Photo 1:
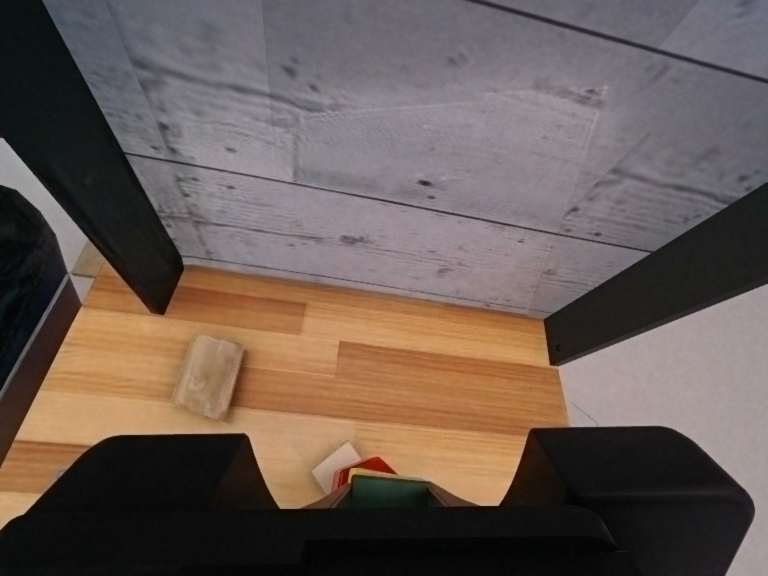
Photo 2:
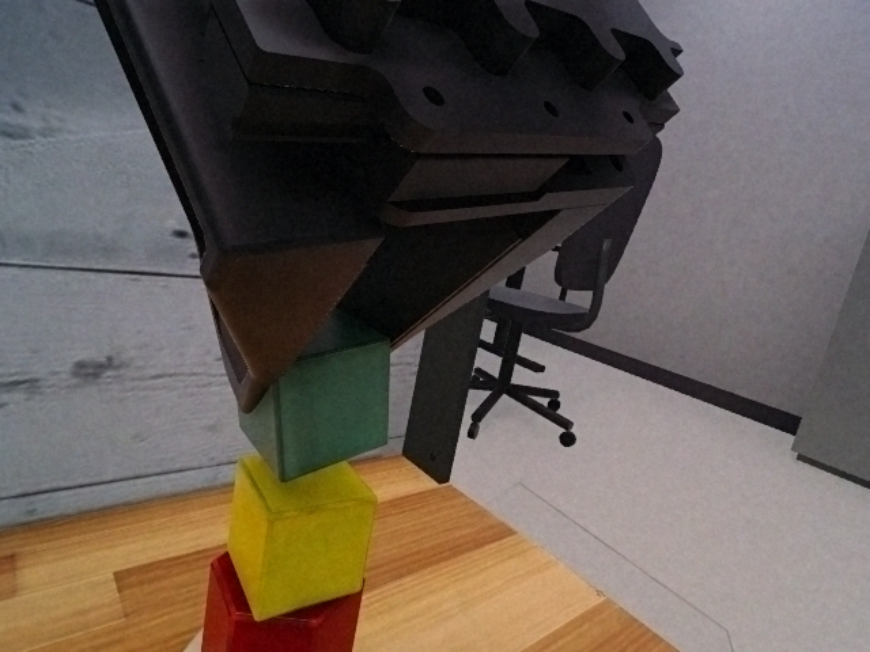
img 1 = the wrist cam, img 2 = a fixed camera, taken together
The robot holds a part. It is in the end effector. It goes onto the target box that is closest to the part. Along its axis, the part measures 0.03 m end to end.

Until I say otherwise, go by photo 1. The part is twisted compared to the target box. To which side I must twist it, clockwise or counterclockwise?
Clockwise

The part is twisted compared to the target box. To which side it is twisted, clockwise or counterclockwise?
Counterclockwise

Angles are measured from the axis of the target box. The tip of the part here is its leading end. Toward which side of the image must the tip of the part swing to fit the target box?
Left
